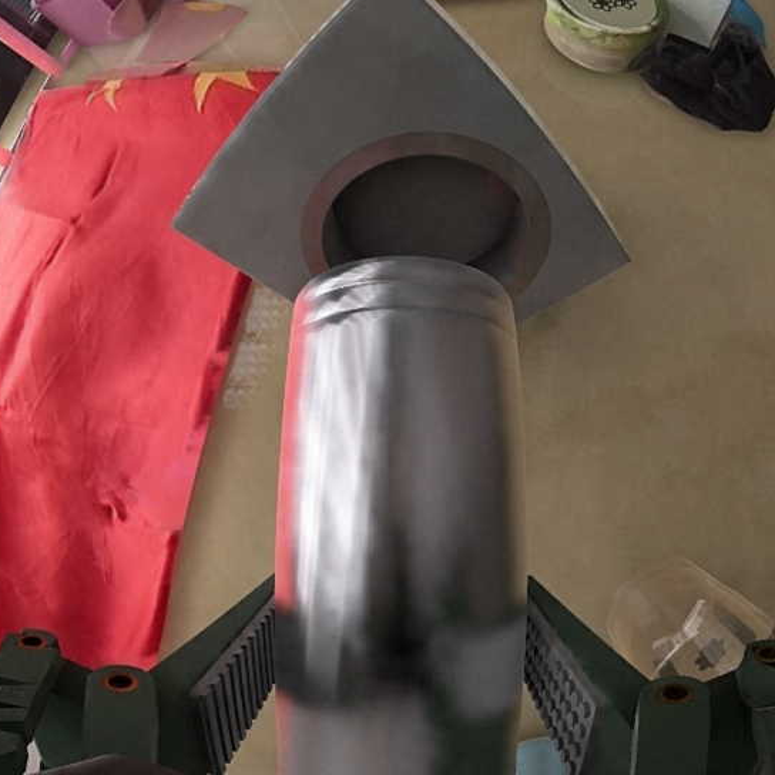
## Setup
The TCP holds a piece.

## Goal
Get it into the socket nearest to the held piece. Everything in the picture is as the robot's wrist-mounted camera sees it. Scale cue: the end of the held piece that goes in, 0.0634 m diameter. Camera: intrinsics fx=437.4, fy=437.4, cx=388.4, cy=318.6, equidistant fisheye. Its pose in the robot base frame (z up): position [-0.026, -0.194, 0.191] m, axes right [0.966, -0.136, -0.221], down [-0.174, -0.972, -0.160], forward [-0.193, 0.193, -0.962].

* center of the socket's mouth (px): [426, 247]
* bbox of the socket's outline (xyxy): [322, 154, 530, 316]
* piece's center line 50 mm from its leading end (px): [402, 482]
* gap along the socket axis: 20.2 mm
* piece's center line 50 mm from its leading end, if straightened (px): [402, 471]
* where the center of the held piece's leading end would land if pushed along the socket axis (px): [403, 261]

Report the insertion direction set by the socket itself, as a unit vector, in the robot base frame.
[0.03, 0.86, -0.51]

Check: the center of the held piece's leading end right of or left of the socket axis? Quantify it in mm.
left, 7.6 mm

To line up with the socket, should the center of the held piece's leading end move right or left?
right

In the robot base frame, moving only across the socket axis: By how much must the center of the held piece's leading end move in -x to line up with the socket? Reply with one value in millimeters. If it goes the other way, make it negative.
-8.6

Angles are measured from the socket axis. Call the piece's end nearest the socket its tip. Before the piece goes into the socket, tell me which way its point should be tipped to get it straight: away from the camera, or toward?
Away

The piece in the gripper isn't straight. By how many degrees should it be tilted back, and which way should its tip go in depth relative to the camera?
17°, tip away from the camera

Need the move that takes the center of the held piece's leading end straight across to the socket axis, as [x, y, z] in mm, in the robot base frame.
[8.6, 1.8, 3.6]

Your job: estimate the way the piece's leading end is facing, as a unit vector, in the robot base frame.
[0.10, 0.97, -0.24]

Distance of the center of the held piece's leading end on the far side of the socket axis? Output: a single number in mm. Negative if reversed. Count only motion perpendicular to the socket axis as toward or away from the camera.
+5.6

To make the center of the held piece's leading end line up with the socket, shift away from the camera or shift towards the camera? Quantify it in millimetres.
towards, 5.6 mm
